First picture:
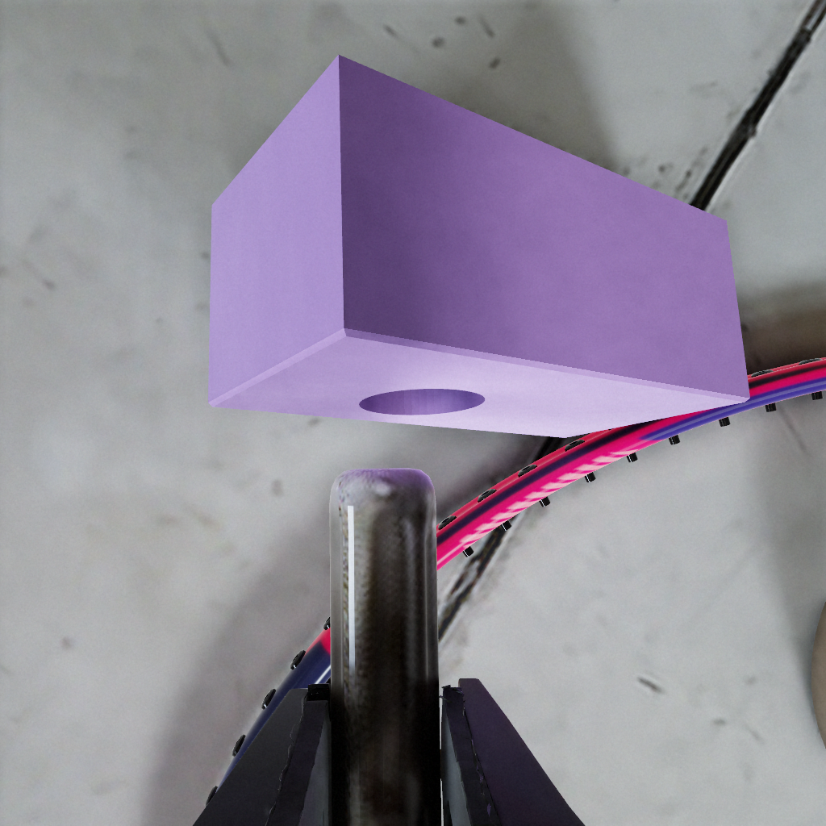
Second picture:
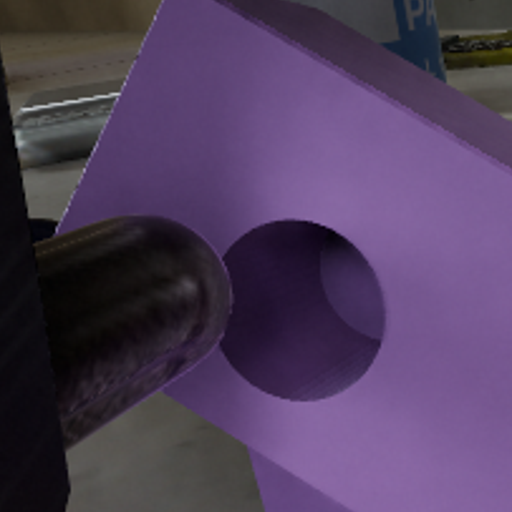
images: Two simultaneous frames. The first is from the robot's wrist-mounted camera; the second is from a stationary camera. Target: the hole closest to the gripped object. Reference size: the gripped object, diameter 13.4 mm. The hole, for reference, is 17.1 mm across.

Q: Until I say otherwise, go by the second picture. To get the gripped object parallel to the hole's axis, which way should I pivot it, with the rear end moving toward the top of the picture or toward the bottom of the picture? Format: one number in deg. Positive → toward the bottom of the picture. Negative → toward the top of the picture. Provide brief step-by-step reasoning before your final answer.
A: Leading end at (172, 283)
10 mm back along its center line: (86, 325)
If it were straight, that would be at (85, 308)
The difference has a component of 15.9 px toward the bottom of the picture
At about 14.06 px/mm, that's 15.9 / 14.06 = 1.1 mm
Its rear end leans asin(1.1 / 10) = 6° that way, so its leading end points toward the top of the picture
Final answer: -6
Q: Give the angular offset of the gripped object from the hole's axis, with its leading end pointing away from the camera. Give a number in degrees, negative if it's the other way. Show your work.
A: Leading end at (172, 283)
10 mm back along its center line: (86, 325)
If it were straight, that would be at (85, 308)
The difference has a component of 6.5 px further from the camera
At about 12.48 px/mm, that's 6.5 / 12.48 = 0.5 mm
Its rear end leans asin(0.5 / 10) = 3° that way, so its leading end points nearer to the camera
Final answer: -3
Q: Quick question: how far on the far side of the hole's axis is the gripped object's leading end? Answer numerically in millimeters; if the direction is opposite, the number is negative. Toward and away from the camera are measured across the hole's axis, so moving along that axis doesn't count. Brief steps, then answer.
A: The second picture: leading end at (172, 283), hole at (296, 311)
The first picture: leading end at (382, 468), hole at (422, 403)
Let g be the gap along the axis, d the offset away from the second picture's camera, and s the offset downward in the second picture
s ≈ -6.0 mm
In the second picture it looks 7.7 mm out along the axis: 0.49 g + 0.87 d + 0.06 s = 7.7
In the first picture it looks 8.1 mm out along the axis: 0.98 g + 0.05 d + 0.2 s = 8.1
Solving: g = 9.3 mm, d = 4.0 mm
Final answer: 4.0
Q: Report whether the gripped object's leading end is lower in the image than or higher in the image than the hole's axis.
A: Higher
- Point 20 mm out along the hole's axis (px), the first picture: (428, 553)
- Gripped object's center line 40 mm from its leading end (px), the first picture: (386, 795)
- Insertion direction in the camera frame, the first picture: [-0.04, -0.98, 0.19]
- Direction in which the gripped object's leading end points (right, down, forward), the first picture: [-0.02, -1.00, 0.07]
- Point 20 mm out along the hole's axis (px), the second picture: (159, 372)
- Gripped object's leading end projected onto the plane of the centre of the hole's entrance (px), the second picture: (234, 265)
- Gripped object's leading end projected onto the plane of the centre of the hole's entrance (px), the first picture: (380, 397)
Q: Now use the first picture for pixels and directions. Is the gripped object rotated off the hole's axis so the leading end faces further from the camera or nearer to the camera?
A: Nearer
